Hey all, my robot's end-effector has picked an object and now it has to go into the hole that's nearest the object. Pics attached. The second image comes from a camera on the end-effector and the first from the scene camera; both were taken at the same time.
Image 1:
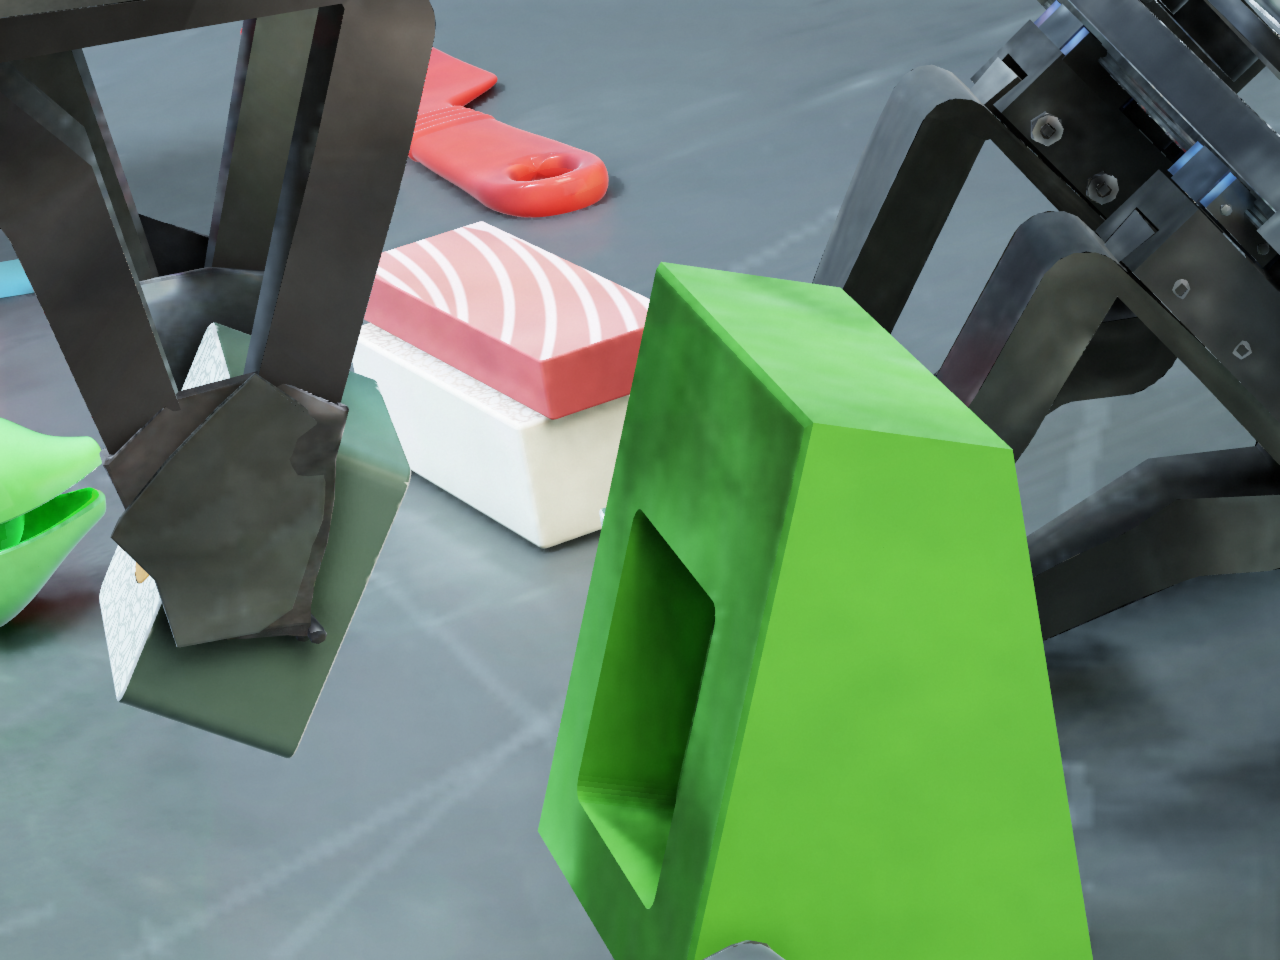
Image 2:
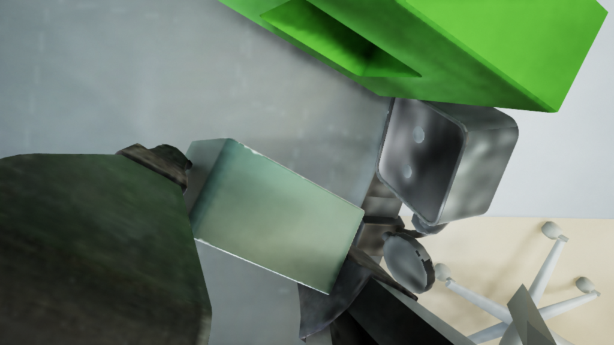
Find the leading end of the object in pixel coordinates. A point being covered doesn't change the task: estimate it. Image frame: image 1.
x=336, y=566
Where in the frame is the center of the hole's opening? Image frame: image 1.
x=643, y=704
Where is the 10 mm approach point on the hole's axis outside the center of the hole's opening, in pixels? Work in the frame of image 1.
x=562, y=695
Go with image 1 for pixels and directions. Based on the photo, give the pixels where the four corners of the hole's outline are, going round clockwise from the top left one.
x=636, y=503, x=718, y=608, x=650, y=916, x=574, y=794
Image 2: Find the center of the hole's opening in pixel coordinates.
x=335, y=44
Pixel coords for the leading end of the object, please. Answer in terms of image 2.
x=273, y=173
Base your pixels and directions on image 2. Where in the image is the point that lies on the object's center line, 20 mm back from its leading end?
x=238, y=246
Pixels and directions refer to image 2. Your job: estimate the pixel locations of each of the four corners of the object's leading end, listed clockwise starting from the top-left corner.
x=190, y=139, x=231, y=135, x=369, y=212, x=300, y=197
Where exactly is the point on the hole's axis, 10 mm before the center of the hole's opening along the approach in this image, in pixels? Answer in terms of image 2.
x=319, y=77
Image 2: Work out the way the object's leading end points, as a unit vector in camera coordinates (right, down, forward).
[0.41, -0.90, 0.16]
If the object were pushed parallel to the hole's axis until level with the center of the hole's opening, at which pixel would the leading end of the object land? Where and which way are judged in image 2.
x=340, y=33
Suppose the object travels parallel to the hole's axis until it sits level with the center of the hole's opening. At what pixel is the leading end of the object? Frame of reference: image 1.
x=654, y=605
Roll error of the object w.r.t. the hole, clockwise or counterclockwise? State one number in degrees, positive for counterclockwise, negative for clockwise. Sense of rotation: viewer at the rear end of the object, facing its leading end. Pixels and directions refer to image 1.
-2
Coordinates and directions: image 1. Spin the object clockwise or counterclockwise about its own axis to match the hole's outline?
counterclockwise
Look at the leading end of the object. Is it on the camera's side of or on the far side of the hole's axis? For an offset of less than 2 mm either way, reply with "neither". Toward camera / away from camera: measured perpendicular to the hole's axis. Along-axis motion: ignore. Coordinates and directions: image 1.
neither
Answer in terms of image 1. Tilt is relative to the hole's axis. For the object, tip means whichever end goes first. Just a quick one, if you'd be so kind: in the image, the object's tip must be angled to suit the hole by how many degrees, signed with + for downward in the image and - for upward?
-12°
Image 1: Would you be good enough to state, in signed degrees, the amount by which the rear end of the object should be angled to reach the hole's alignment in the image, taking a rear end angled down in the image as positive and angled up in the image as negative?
+12°
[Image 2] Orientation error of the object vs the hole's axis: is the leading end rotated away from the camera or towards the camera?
away
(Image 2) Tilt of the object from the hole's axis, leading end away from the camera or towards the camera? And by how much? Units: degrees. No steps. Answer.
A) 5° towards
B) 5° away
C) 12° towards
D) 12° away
D
